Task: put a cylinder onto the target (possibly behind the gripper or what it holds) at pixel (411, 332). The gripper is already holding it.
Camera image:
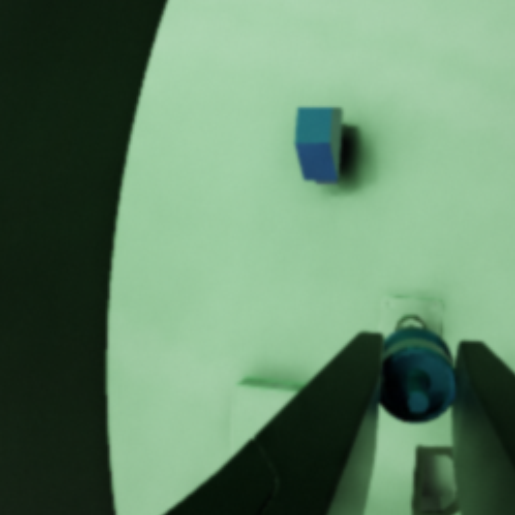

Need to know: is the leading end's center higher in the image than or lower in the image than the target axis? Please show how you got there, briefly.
Leading end at [414, 362], target at [411, 332]
Gap along the axis ≈ 33.0 mm
Pushed straight on, it lands at [412, 344]
Its miss has a component of 12.1 px toward the bottom of the picture
Scale that way ≈ 3.84 px/mm
Offset = 12.1 / 3.84 = 3.2 mm
Answer: Lower
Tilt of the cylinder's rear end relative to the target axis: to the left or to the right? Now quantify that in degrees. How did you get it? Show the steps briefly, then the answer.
Leading end at [414, 362]
20 mm back along its center line: [417, 396]
If it were straight, that would be at [415, 380]
The difference has a component of 1.7 px to the right
At about 6.52 px/mm, that's 1.7 / 6.52 = 0.3 mm
Its rear end leans asin(0.3 / 20) = 1° that way, so its leading end points to the left
Answer: 1° right
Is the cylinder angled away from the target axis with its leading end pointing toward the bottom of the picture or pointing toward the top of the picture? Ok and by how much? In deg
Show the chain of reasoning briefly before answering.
Leading end at [414, 362]
20 mm back along its center line: [417, 396]
If it were straight, that would be at [415, 380]
The difference has a component of 16.2 px toward the bottom of the picture
At about 6.36 px/mm, that's 16.2 / 6.36 = 2.5 mm
Its rear end leans asin(2.5 / 20) = 7° that way, so its leading end points toward the top of the picture
Answer: 7° up
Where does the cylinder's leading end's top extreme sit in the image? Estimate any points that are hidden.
[414, 325]
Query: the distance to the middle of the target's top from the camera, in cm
12.8 cm
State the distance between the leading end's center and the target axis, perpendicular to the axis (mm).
3.2
